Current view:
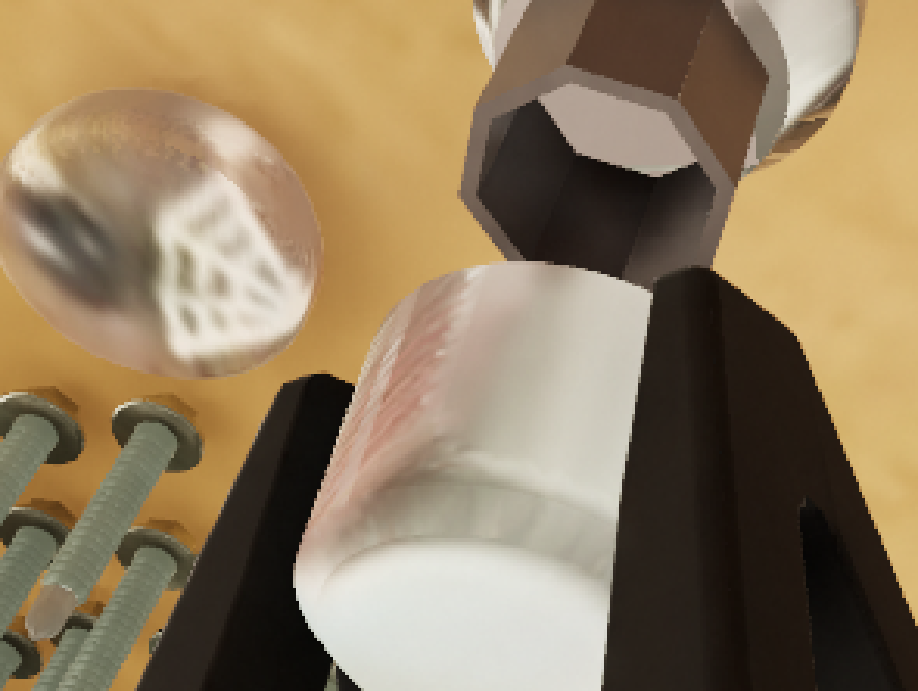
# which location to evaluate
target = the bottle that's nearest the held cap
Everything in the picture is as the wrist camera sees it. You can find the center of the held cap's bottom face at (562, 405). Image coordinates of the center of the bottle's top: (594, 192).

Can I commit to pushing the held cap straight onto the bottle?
Not yet. Tilt the held cap's back end 3° to the left and 5° toward the viewer, pivoting on its leading end. Shift the held cap 3.3 mm to the left and 2.8 mm toward the viewer. Then guide it straight on.
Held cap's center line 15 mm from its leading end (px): (513, 579)
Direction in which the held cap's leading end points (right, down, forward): [0.16, -0.72, 0.68]
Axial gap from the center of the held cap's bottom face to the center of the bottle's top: 19.9 mm
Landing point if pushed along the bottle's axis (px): (624, 235)
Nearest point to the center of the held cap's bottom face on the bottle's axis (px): (527, 360)
